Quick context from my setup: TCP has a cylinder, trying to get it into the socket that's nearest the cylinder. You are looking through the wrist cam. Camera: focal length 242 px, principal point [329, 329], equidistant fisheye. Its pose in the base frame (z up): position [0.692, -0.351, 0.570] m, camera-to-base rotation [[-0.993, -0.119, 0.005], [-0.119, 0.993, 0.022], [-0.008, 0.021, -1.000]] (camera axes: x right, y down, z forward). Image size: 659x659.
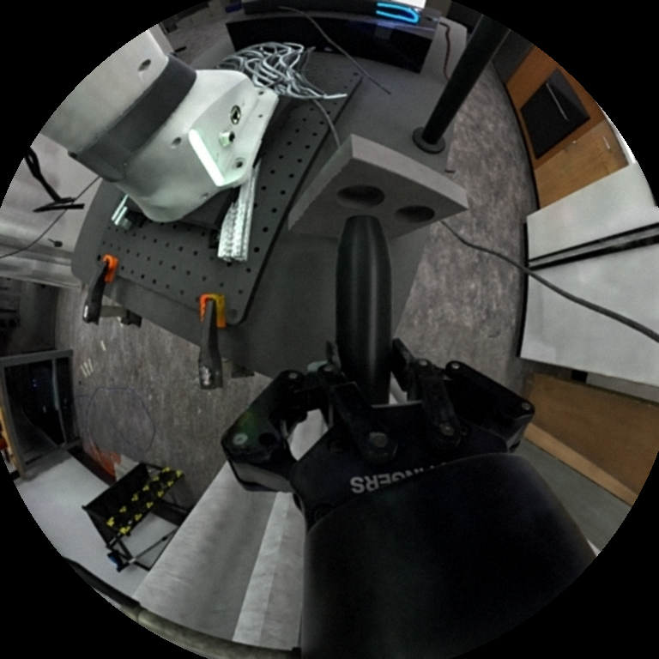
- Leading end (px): [362, 219]
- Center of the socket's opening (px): [360, 197]
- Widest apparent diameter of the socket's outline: 50 px
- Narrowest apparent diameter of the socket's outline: 24 px
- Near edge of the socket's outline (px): [359, 184]
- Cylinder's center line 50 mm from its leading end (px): [363, 289]
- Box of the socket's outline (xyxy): [335, 184, 385, 208]
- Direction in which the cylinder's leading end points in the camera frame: [-0.01, -1.00, -0.09]
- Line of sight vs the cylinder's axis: 70°
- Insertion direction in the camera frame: [-0.01, -1.00, -0.02]
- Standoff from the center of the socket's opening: 17 mm
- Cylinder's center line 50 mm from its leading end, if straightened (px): [364, 288]
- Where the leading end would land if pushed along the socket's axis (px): [361, 199]
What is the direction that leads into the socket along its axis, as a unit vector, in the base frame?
[0.13, -0.99, 0.00]
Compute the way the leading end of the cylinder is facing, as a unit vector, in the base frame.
[0.13, -0.99, 0.07]
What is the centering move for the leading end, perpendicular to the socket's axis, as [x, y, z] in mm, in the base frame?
[0.9, 0.1, 2.4]
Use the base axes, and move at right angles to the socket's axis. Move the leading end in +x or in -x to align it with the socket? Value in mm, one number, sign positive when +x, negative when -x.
1
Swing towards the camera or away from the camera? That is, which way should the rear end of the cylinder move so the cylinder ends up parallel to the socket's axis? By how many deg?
Towards, 4°
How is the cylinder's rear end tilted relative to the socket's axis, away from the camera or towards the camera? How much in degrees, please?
Away, 4°
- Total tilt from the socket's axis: 4°
